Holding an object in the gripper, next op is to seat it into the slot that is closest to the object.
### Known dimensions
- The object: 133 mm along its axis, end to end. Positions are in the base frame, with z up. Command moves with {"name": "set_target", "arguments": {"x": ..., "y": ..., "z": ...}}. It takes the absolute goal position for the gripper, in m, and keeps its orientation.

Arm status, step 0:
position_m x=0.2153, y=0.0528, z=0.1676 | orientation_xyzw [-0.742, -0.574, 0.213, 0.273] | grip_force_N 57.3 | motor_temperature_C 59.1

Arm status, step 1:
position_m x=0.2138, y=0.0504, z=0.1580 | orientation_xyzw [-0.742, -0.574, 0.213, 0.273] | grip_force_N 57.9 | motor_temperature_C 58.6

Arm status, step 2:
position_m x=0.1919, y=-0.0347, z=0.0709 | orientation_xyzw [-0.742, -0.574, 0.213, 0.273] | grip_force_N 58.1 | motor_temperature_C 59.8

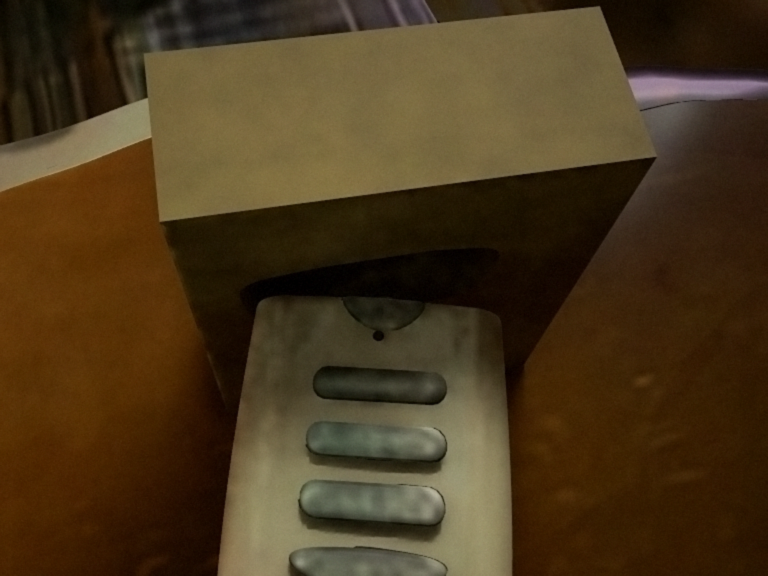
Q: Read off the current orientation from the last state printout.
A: [-0.742, -0.574, 0.213, 0.273]
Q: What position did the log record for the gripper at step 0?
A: x=0.2153, y=0.0528, z=0.1676
